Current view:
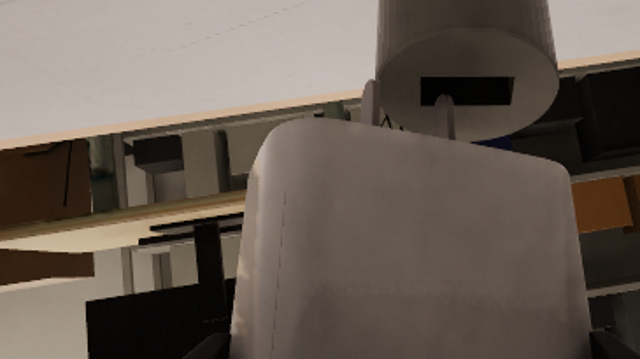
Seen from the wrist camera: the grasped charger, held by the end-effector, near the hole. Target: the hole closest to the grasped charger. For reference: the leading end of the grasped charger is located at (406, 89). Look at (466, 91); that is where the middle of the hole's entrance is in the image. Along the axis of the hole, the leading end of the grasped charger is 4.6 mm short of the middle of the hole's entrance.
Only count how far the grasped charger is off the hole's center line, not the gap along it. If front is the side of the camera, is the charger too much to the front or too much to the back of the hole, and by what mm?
Too much to the front, 7 mm.
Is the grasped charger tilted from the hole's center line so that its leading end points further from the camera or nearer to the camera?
Nearer
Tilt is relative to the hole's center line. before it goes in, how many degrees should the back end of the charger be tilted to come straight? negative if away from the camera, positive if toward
+5°
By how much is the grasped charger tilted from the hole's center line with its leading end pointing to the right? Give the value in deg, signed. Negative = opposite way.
-1
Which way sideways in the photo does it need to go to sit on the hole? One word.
right
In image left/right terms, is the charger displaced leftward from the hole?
Yes
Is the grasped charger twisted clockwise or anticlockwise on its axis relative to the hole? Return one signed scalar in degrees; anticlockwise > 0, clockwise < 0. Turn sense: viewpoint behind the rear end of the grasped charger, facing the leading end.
-23
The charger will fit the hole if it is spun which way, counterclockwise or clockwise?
counterclockwise
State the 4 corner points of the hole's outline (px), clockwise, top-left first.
(420, 77), (515, 76), (510, 105), (420, 106)
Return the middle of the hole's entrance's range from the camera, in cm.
13.7 cm
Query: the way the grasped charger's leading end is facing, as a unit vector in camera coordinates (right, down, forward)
[0.00, -0.83, 0.56]
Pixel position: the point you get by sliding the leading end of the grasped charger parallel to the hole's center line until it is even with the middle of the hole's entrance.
(406, 68)
